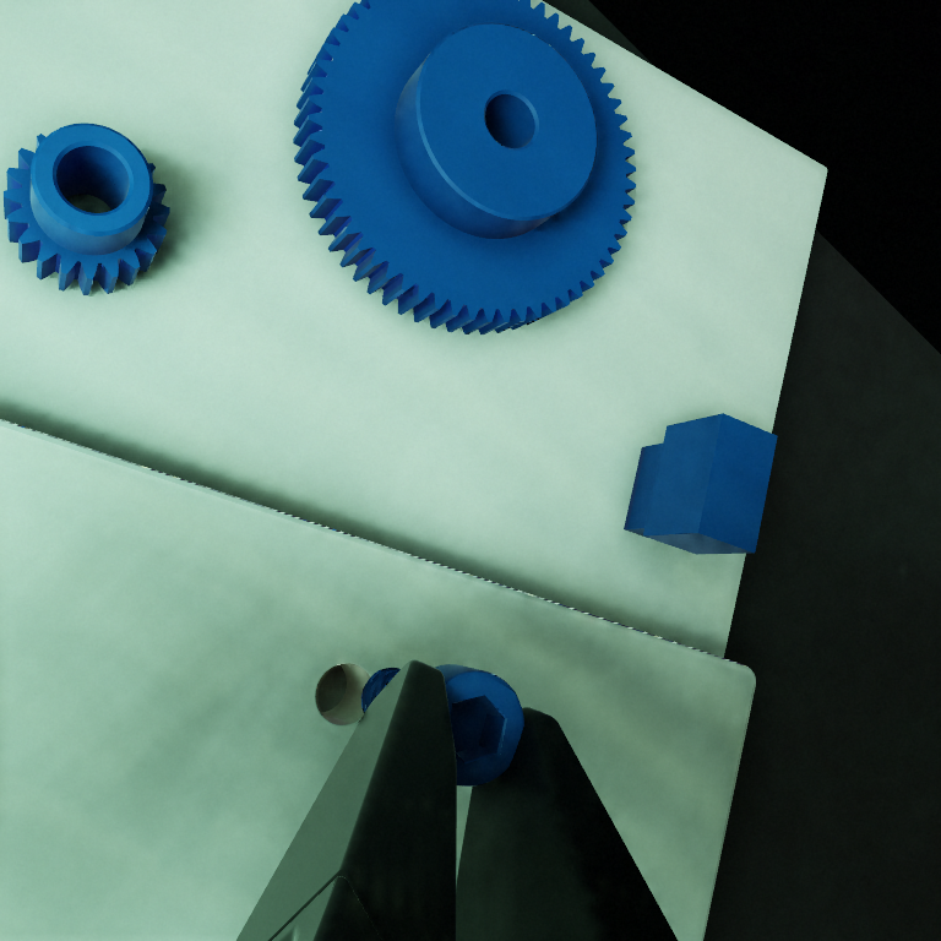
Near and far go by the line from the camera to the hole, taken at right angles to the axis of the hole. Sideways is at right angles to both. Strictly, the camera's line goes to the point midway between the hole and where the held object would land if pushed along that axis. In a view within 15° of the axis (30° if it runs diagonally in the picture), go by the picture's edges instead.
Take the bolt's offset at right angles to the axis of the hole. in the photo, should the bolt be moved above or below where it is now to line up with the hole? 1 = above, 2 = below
2
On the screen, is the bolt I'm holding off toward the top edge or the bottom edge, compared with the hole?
top
